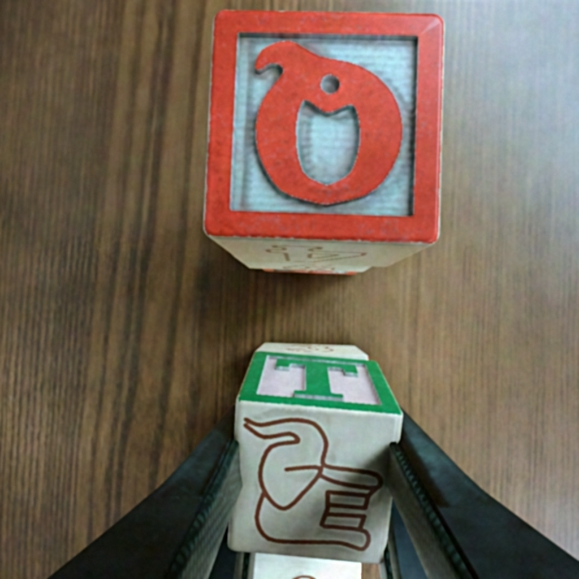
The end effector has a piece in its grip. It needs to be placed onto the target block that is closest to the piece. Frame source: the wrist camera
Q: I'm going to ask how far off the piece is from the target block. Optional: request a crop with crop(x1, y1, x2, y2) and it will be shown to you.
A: crop(180, 270, 430, 520)
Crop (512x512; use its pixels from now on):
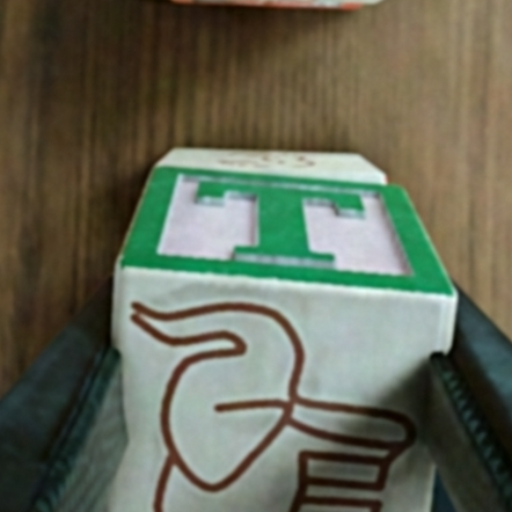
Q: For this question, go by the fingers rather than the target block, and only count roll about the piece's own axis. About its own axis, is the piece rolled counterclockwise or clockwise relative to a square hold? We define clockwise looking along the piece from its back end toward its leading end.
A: Clockwise
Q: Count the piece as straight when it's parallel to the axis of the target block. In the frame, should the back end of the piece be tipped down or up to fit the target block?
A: up
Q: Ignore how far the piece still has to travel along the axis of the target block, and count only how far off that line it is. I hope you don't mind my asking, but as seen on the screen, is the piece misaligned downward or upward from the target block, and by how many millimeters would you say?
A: Upward, 1 mm
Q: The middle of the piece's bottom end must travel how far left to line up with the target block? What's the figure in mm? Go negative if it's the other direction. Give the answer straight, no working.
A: 0
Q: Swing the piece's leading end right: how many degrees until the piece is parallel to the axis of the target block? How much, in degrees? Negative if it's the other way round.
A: 0
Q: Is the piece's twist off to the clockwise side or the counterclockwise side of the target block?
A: clockwise
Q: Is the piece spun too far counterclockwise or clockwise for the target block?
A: Clockwise
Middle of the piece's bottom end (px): (267, 292)
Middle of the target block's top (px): (265, 289)
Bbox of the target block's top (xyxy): [141, 166, 389, 414]
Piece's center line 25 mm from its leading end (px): (270, 410)
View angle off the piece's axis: 25 deg
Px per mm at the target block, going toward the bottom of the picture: 8.1
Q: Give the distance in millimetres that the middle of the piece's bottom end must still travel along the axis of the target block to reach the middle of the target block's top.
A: Can't tell exactly from nearly end-on: about 0 to 13 mm. A look from the side would settle it.
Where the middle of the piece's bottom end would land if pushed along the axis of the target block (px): (266, 282)
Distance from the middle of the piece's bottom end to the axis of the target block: 1 mm
